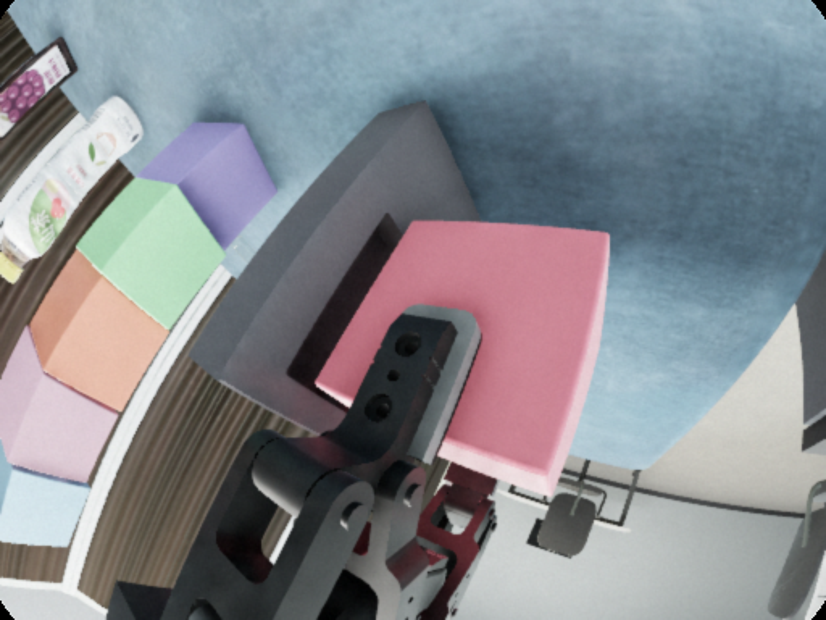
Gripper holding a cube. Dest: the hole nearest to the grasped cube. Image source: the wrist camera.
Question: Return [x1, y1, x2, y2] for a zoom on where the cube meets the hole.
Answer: [190, 110, 640, 560]
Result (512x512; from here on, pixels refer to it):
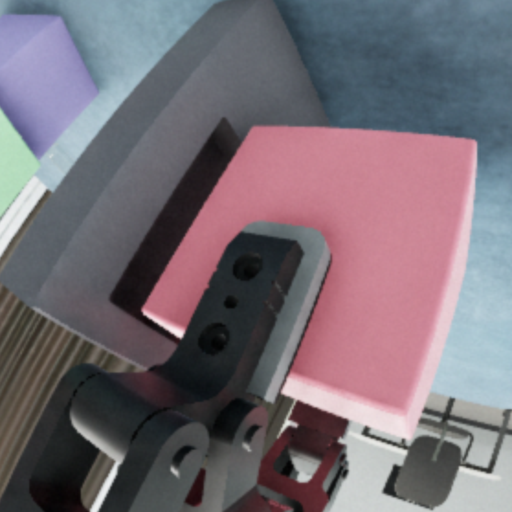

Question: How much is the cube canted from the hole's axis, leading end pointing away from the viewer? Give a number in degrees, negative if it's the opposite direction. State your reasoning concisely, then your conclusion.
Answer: If it were straight, the cube would be seen about 54° from end-on
It's seen about 57° from end-on
Its tail end leans 57 - 54 = 3° away from the viewer, so its leading end points toward the viewer
Final answer: -3

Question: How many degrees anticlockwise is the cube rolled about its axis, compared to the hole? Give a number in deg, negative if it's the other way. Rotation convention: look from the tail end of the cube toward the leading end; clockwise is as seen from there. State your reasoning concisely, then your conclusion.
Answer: Across its leading end, its midline runs from [201, 352] to [285, 190]
Matched to the hole, that would run from [201, 352] to [285, 189]
So it's rolled about 0°
Final answer: 0

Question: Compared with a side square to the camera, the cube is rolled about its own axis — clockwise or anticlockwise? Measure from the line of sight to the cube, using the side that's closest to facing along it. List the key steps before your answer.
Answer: Across its leading end, its midline runs from [201, 352] to [285, 190]
Square to the camera, that would run from [220, 356] to [272, 174]
So it's rolled about 21° clockwise
Final answer: clockwise

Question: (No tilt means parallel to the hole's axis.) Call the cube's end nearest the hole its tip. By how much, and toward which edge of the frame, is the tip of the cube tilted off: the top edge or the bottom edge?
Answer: 2° toward the top edge

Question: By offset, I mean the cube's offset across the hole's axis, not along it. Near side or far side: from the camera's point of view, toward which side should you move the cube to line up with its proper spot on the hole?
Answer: Near side

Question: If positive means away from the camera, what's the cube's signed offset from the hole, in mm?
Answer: +4.8 mm
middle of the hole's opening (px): [227, 258]
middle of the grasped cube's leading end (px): [246, 265]
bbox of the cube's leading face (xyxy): [138, 124, 309, 377]
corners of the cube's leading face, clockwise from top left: [250, 124], [309, 238], [243, 377], [138, 310]
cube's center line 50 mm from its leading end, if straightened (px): [380, 296]
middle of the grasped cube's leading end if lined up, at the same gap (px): [238, 261]
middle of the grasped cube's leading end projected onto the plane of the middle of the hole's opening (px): [234, 262]
